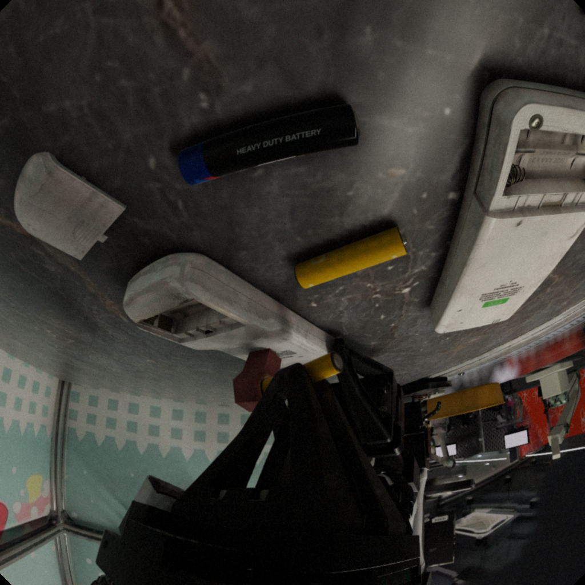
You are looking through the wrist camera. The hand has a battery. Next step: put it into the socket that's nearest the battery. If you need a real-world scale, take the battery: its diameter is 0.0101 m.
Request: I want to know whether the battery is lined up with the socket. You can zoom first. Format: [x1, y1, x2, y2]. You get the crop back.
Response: [250, 320, 370, 440]
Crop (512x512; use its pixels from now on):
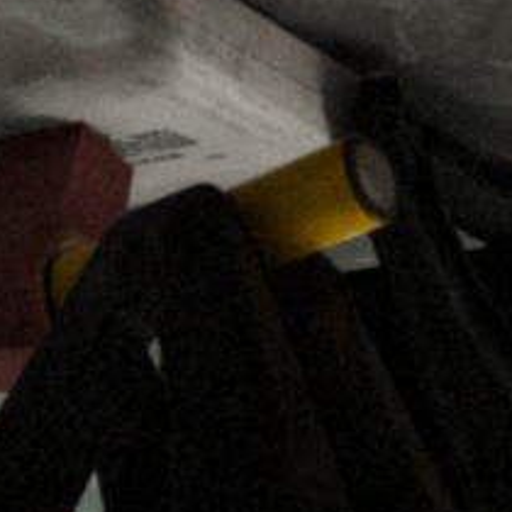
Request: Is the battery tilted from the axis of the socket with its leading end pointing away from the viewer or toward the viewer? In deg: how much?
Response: 3° away
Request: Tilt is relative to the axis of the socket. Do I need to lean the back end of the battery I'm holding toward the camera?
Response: No.
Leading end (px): (71,296)
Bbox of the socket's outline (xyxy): [42, 240, 106, 343]
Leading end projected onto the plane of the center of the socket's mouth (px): (51,298)
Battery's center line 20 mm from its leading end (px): (201,247)
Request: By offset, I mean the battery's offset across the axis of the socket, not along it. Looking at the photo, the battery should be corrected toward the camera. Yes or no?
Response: No
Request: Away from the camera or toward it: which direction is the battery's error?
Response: Toward the camera.
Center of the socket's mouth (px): (75,291)
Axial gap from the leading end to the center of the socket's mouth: 3.1 mm
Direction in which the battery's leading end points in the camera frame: [-0.78, 0.46, 0.43]
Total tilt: 11°
